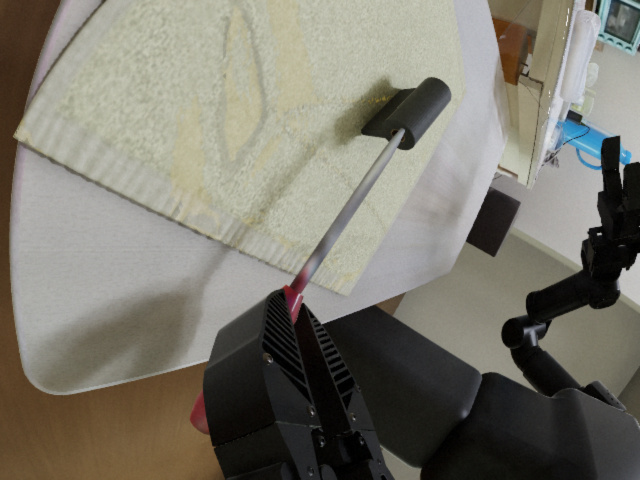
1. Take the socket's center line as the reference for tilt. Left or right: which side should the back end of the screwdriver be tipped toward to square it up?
Left
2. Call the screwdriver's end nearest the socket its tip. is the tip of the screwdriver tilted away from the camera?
no
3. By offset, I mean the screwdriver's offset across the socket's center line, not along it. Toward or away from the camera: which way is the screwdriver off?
Toward the camera
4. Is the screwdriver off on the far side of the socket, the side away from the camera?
No
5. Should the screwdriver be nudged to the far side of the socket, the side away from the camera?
Yes
